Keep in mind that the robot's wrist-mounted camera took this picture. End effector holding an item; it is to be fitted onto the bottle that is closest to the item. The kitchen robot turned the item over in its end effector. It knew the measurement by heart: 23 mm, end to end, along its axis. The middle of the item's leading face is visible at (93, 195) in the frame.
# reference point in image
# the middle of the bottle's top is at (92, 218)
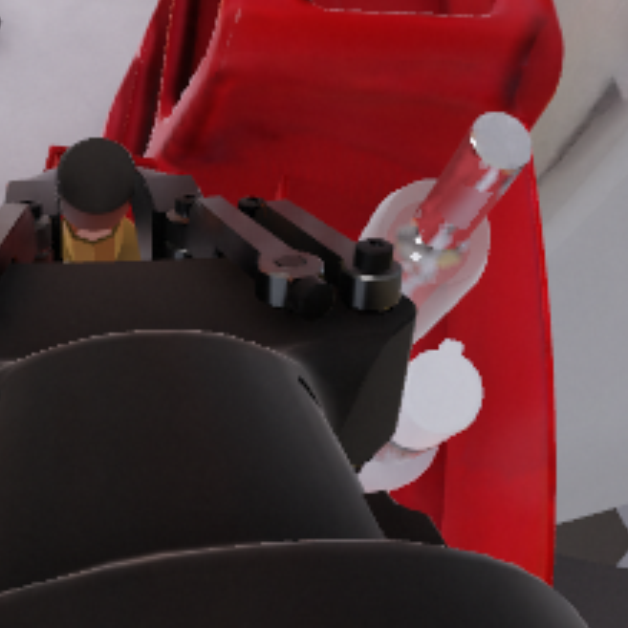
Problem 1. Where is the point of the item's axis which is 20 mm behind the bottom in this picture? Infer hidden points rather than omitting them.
(96, 177)
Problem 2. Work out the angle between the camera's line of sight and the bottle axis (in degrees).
26 deg
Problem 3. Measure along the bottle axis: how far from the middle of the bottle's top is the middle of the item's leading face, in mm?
4 mm
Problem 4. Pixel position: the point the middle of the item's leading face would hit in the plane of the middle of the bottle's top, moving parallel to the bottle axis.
(94, 202)
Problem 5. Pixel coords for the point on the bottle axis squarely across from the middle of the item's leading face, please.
(91, 211)
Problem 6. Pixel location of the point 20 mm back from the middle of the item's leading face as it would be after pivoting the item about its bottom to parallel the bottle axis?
(91, 162)
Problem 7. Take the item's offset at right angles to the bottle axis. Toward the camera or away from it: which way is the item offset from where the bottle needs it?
Away
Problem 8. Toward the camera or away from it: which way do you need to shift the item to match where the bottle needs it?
Toward
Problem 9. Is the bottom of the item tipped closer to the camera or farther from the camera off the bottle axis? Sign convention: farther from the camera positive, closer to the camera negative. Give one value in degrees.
13
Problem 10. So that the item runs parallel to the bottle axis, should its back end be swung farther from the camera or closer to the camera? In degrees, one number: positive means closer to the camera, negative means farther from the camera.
-13
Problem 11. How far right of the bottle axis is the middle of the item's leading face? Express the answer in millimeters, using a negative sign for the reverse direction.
1
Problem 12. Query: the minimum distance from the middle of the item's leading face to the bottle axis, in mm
5 mm
